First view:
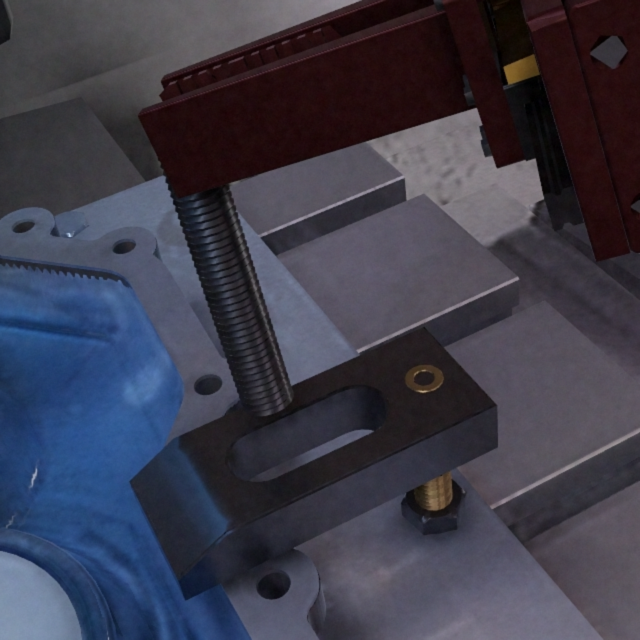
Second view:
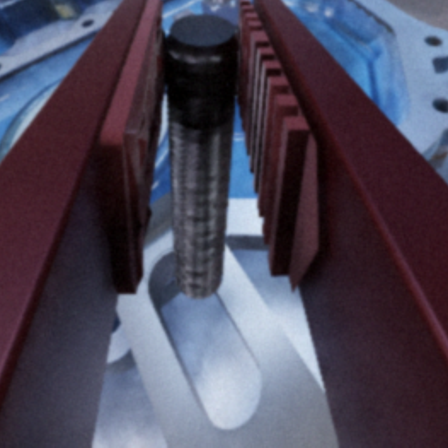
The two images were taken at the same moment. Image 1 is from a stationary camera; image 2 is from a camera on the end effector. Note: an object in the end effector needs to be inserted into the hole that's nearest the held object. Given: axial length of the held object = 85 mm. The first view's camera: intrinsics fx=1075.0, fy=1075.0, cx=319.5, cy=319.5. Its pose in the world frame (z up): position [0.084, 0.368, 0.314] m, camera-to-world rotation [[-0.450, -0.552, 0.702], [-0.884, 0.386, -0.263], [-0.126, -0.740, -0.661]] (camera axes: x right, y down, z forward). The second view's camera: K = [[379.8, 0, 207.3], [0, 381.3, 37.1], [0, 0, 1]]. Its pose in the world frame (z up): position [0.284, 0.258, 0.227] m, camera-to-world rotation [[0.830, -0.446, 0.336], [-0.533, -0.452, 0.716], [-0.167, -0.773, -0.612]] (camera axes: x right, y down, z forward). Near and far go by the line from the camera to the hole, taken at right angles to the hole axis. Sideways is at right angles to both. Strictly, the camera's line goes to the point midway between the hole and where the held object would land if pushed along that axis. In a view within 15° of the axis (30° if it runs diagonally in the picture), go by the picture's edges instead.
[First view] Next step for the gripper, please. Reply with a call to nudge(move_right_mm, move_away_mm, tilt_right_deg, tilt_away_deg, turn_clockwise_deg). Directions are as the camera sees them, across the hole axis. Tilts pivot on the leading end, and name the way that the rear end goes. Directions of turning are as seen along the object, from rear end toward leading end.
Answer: nudge(9.7, -4.6, 5, -12, 0)
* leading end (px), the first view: [268, 400]
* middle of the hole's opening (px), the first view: [310, 431]
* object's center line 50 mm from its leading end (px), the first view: [217, 243]
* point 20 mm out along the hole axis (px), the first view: [300, 381]
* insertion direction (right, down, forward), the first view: [0.13, 0.74, 0.66]
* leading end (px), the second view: [198, 272]
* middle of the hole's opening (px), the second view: [199, 326]
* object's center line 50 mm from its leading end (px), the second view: [200, 157]
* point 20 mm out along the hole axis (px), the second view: [185, 303]
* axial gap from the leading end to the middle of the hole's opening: 11.2 mm
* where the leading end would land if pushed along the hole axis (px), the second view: [205, 286]
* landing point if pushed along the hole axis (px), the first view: [274, 427]

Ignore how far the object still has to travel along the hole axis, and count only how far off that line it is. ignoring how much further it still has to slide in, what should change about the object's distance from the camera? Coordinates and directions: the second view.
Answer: make it closer

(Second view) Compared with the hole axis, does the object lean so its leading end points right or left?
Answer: left
